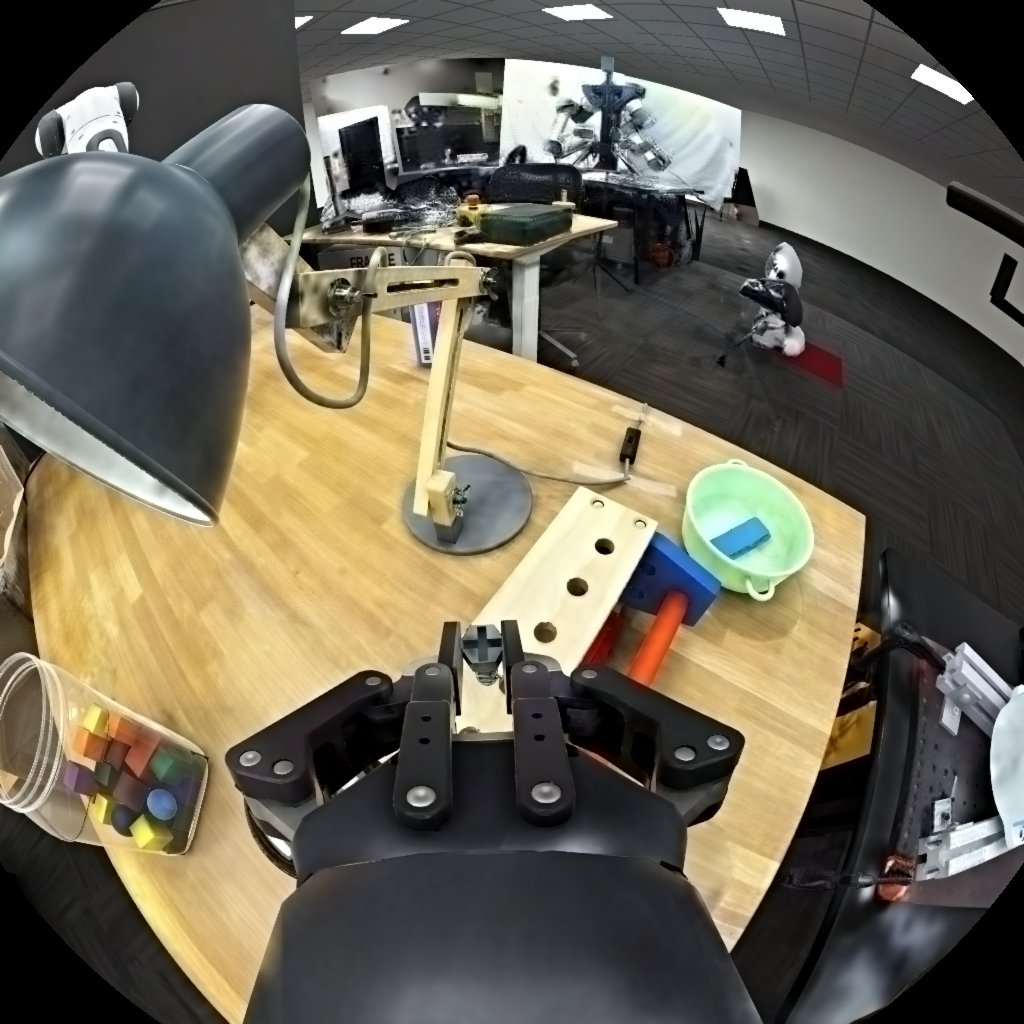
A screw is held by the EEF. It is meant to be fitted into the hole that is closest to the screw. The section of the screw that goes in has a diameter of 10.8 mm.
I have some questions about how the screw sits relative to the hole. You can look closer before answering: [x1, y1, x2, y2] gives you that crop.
[430, 640, 540, 750]
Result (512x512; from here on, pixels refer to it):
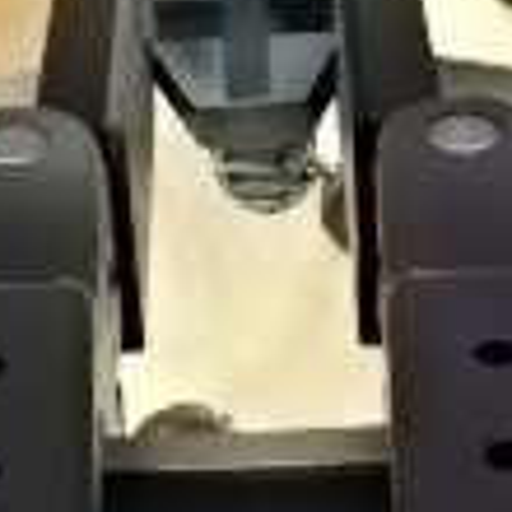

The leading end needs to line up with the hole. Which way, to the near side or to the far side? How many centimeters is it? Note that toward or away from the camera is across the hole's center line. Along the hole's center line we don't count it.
far side, 0.7 cm

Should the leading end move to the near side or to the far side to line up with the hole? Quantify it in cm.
far side, 0.7 cm

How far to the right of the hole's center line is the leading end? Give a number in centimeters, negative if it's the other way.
-1.2

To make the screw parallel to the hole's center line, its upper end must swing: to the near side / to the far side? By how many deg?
far side, 1°

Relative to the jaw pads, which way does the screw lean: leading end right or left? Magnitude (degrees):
right, 1°

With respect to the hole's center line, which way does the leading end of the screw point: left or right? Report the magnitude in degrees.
left, 1°
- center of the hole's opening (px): [376, 205]
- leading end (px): [268, 184]
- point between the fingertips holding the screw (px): [240, 12]
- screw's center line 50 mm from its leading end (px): [245, 22]
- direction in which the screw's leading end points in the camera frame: [-0.01, 0.63, 0.78]
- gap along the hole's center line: 3.3 cm
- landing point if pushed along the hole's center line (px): [283, 263]
